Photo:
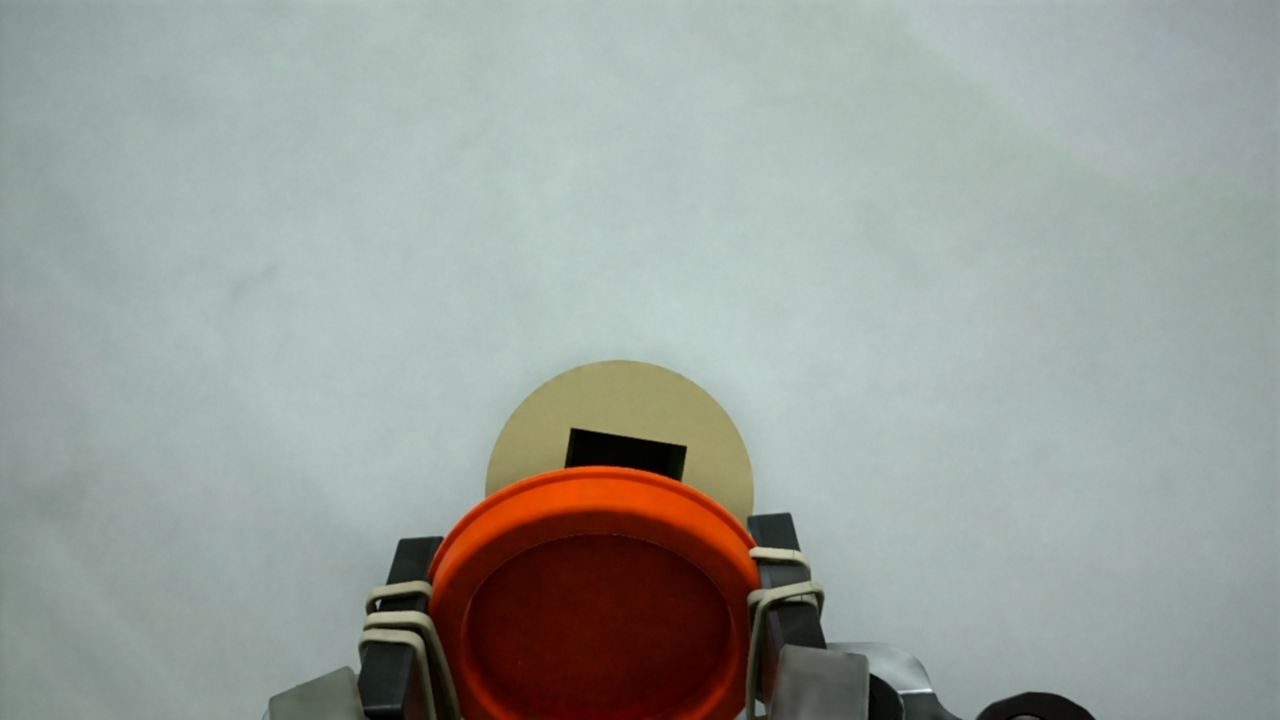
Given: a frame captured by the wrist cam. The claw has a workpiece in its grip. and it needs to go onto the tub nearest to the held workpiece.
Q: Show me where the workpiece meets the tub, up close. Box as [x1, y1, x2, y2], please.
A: [350, 30, 1000, 680]
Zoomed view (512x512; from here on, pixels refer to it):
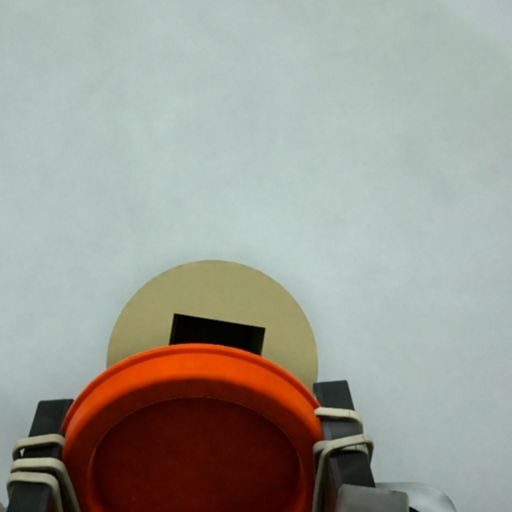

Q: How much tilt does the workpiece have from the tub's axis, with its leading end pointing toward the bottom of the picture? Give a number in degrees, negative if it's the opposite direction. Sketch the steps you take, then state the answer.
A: Leading end at (196, 460)
10 mm back along its center line: (195, 496)
If it were straight, that would be at (196, 473)
The difference has a component of 25.4 px toward the bottom of the picture
At about 5.64 px/mm, that's 25.4 / 5.64 = 4.5 mm
Its rear end leans asin(4.5 / 10) = 27° that way, so its leading end points toward the top of the picture
So: -27

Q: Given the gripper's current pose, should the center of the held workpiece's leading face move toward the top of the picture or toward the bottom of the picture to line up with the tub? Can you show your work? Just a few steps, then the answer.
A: Leading end at (196, 460), tub at (212, 365)
Gap along the axis ≈ 27.0 mm
Pushed straight on, it lands at (198, 431)
Its miss has a component of 65.7 px toward the bottom of the picture
Scale that way ≈ 4.57 px/mm
Offset = 65.7 / 4.57 = 14.4 mm
So: Up

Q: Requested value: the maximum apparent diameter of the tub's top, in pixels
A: 214 px

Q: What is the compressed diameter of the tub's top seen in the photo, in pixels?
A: 209 px

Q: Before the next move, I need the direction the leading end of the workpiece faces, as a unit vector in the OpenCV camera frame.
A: [-0.01, -0.45, 0.89]

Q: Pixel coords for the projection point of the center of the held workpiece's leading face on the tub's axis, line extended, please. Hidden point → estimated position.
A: (213, 383)
